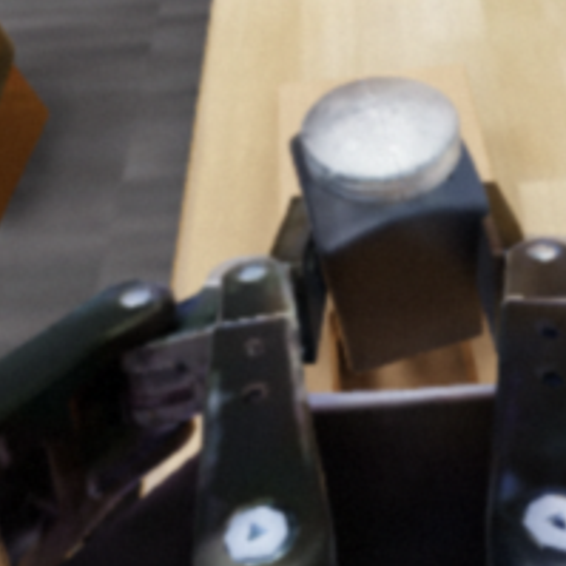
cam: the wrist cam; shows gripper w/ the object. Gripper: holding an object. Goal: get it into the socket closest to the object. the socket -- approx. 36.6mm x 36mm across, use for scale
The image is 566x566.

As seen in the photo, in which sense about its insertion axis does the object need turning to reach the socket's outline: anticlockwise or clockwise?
clockwise

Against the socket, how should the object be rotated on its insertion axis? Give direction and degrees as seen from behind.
Clockwise 11.0°

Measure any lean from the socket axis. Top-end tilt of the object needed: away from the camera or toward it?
The top end needs tilting 8.7° toward the camera.

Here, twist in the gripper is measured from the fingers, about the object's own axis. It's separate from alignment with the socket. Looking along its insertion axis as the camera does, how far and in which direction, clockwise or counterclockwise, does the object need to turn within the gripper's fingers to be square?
It needs to turn 14.8° clockwise in the fingers.

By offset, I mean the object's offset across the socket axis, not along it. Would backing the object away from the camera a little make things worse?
Yes

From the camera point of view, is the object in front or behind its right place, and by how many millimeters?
Behind, 17.9 mm

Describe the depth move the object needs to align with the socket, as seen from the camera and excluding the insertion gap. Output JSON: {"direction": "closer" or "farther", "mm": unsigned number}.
{"direction": "closer", "mm": 17.9}
